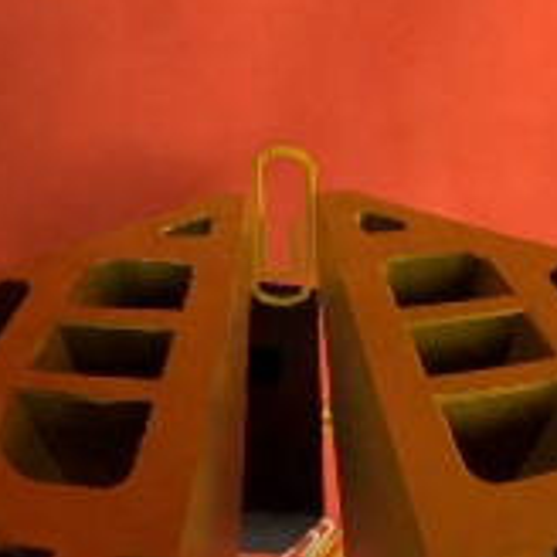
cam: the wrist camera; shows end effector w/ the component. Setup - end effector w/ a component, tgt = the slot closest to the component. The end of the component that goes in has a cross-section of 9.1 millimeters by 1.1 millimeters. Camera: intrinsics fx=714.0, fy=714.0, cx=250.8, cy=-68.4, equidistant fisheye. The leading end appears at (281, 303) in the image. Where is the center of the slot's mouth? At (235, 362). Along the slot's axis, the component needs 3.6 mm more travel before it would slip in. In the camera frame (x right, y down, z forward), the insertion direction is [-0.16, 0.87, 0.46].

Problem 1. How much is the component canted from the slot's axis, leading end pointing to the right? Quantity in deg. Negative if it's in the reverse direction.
12
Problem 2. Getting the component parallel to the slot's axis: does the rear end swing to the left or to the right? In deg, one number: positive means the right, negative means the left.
12
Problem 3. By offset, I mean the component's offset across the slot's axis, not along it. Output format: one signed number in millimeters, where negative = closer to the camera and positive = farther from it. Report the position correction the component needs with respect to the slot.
-10.6
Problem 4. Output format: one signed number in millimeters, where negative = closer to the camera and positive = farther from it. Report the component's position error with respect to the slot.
10.6
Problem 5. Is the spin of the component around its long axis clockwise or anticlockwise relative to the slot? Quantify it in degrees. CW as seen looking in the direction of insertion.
4 degrees clockwise
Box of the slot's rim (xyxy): [185, 338, 283, 385]
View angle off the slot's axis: 29 degrees
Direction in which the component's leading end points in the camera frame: [0.05, 0.88, 0.47]
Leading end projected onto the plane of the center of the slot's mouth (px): (276, 315)
